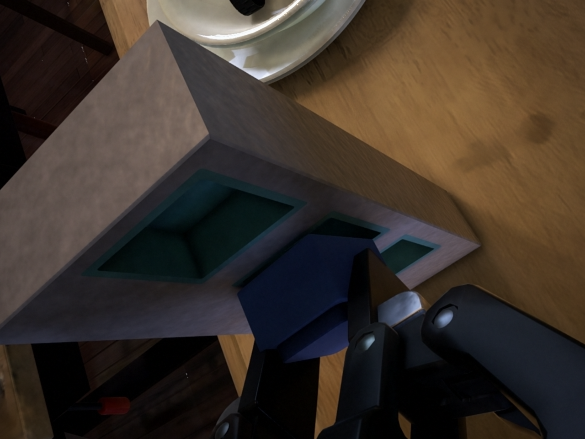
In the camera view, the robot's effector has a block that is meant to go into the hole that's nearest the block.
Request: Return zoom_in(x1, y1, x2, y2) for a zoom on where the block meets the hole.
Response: zoom_in(160, 149, 450, 439)
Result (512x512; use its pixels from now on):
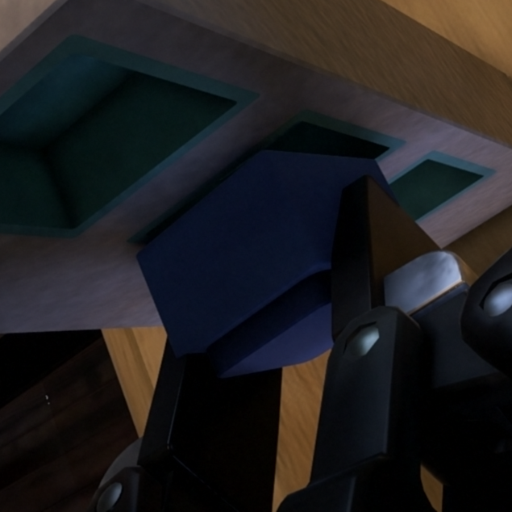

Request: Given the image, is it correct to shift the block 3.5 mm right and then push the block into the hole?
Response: Not yet. Twist the block 8 degrees clockwise, as seen from its rear end. Then make that move, and guide it straight in.

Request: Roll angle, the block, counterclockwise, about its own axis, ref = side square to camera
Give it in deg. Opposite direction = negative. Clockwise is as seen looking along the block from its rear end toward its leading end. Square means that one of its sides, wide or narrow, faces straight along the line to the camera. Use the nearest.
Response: +34

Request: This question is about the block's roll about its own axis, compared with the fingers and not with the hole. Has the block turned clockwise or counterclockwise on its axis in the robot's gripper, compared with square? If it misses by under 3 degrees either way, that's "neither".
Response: Counterclockwise

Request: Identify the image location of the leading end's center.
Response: (257, 205)

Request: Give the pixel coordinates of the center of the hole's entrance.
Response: (273, 189)

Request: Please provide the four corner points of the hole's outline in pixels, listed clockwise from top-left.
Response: (144, 235), (299, 120), (391, 147), (252, 243)

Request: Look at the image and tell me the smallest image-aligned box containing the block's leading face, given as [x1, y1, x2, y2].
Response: [132, 147, 376, 255]

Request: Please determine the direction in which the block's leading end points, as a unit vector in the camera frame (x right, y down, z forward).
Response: [-0.39, -0.82, 0.41]

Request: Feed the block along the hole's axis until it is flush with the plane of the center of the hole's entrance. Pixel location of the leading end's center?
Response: (254, 198)

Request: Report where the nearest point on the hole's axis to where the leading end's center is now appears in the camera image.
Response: (276, 196)

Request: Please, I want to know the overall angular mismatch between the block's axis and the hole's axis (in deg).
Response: 1
